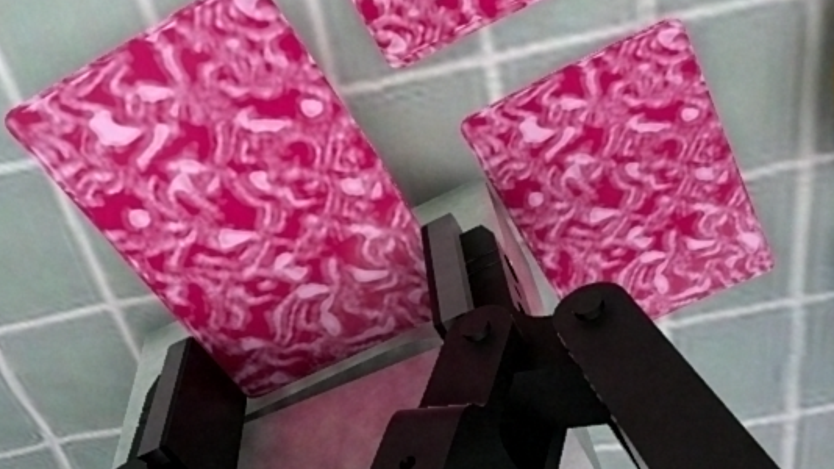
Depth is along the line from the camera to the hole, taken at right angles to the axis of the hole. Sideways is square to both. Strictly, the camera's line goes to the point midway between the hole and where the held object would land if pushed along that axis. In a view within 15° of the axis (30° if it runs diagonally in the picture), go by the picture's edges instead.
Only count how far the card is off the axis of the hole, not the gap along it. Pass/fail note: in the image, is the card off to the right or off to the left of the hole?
Off to the right
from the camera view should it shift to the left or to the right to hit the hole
to the left
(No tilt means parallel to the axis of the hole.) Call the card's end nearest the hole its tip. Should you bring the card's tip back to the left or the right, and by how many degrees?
The left, 2°
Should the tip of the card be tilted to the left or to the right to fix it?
The tip should be tilted to the left.
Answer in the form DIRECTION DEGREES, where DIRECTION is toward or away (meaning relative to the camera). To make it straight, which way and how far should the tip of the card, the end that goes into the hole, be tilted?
toward 2
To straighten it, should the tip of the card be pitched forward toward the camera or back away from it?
The tip should be pitched forward toward the camera.
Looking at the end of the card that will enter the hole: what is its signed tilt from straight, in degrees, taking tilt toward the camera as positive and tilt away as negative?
-2°
